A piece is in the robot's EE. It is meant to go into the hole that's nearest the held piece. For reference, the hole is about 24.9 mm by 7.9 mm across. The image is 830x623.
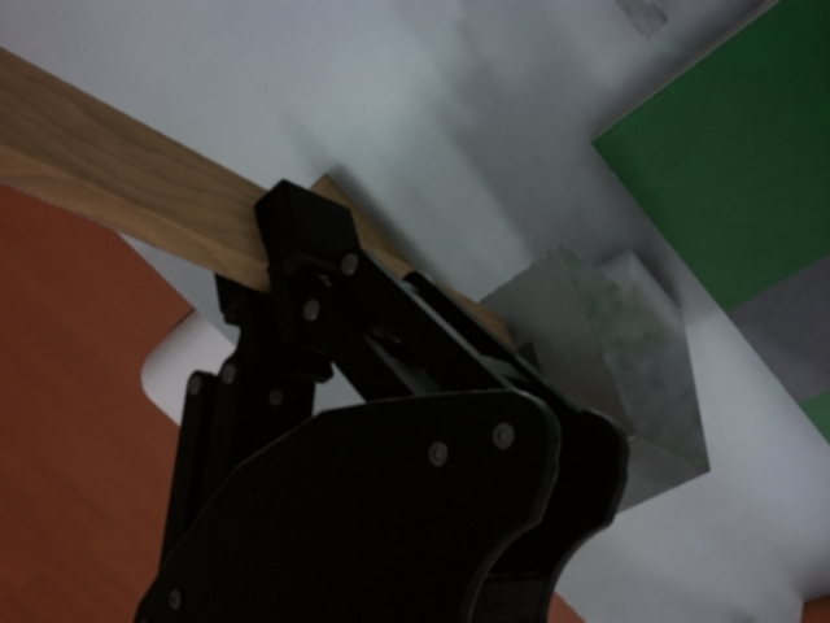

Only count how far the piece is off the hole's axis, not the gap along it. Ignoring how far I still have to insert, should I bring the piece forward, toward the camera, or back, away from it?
I should bring it forward.

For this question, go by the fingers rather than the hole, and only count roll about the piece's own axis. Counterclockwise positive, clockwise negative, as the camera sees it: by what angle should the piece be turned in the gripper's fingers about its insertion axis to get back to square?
-7°

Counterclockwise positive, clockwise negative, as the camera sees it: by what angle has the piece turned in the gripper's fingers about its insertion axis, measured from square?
7°

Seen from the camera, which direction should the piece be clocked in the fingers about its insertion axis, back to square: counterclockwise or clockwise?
clockwise

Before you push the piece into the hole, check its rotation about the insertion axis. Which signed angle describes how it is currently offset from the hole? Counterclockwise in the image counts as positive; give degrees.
+6°

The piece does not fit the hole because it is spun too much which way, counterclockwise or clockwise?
counterclockwise

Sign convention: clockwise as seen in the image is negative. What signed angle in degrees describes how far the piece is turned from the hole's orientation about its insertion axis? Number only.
6

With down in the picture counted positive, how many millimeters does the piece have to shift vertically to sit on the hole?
4.5 mm

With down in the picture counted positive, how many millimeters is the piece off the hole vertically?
-4.5 mm

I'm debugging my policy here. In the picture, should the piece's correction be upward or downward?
Downward
